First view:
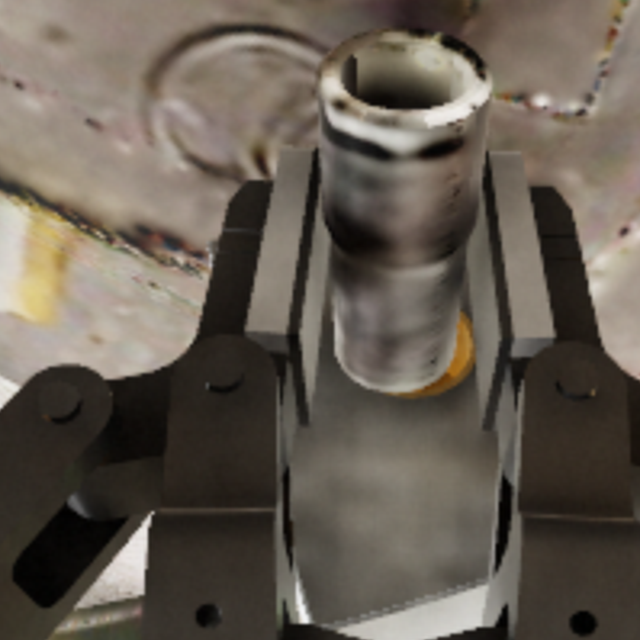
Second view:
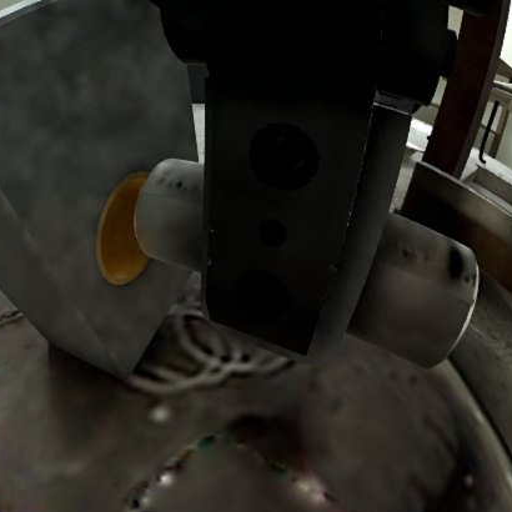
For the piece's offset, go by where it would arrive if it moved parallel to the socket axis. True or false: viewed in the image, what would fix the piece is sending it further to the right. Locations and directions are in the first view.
True
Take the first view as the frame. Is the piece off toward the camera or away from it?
toward
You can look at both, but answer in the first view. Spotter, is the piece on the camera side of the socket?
Yes
